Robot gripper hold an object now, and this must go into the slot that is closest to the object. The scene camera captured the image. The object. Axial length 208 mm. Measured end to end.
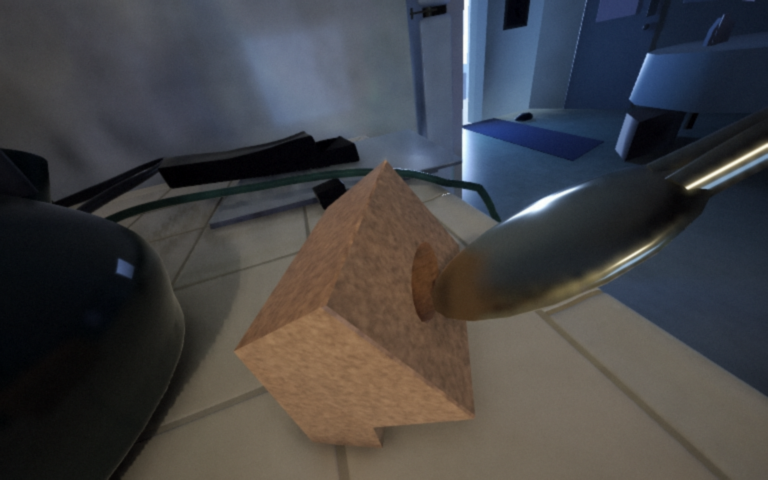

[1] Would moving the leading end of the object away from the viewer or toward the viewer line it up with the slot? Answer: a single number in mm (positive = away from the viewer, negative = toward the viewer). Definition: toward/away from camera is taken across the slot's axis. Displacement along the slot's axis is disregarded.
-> 3.3
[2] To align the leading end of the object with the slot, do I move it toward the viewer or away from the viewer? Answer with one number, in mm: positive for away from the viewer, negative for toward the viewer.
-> 3.3
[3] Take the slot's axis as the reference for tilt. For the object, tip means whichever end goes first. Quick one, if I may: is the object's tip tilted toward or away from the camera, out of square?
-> Away
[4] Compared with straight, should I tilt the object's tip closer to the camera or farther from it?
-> Closer to the camera.
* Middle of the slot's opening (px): (426, 276)
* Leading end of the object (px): (431, 298)
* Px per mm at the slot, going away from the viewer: 1.4
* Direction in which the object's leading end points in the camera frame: [-0.66, 0.51, 0.55]
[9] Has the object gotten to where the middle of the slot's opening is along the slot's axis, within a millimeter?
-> Yes
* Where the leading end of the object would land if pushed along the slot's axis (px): (430, 298)
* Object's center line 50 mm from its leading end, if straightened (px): (641, 216)
